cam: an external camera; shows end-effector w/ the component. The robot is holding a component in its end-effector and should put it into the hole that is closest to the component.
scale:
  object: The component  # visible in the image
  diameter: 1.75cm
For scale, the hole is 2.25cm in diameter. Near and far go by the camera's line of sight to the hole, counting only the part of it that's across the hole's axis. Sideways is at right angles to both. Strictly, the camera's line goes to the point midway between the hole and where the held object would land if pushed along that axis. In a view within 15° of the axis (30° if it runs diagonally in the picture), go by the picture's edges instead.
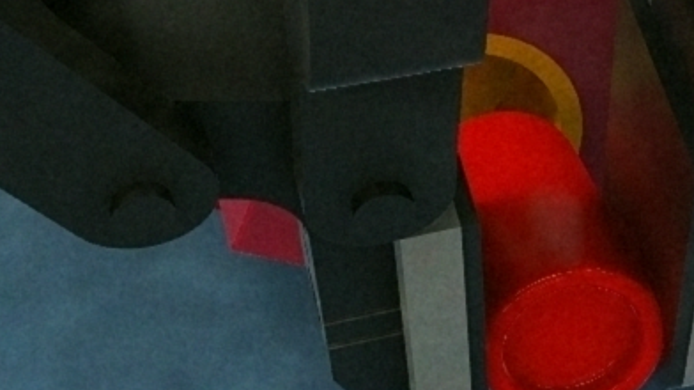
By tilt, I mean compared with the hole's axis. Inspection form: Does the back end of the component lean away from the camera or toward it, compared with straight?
The back end leans 2° toward the camera.

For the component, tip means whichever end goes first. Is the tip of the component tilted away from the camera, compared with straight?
Yes

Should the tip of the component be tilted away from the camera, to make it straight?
No

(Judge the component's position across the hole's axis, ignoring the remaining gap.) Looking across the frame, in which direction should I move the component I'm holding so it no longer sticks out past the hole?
To the left.

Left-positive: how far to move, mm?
2 mm
